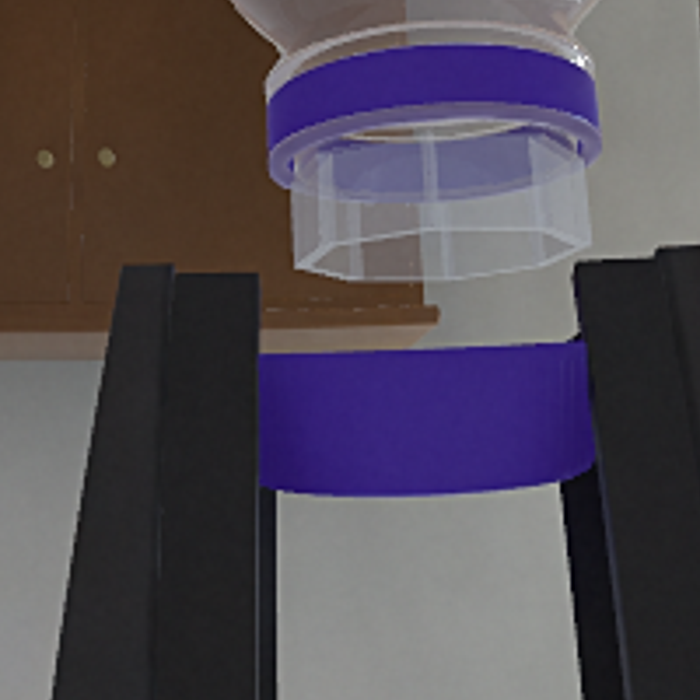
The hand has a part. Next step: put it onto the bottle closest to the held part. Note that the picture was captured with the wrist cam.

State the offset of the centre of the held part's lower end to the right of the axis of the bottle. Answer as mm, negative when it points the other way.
-2.8
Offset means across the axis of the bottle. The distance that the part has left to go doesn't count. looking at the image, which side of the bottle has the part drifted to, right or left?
left
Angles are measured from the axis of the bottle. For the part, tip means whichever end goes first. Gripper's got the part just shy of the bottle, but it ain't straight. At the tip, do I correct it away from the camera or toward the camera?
Away
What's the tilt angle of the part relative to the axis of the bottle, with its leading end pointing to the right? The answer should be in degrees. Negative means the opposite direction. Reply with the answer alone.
+1.3
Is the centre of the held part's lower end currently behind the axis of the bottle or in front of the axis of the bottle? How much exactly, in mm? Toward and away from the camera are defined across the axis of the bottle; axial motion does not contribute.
behind, 1.7 mm
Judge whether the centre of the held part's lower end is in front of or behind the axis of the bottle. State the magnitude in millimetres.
behind, 1.7 mm
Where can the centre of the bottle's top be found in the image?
(442, 257)
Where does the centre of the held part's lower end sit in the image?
(417, 349)
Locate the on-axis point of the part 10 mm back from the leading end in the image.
(421, 457)
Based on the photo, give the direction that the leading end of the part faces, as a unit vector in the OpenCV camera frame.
[-0.03, -0.98, 0.20]
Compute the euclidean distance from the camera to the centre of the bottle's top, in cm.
10.7 cm
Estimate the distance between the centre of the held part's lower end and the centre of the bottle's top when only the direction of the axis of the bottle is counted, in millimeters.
8.2 mm
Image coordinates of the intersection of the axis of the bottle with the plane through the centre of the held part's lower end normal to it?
(447, 345)
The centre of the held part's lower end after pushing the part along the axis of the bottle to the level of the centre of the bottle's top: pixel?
(412, 262)
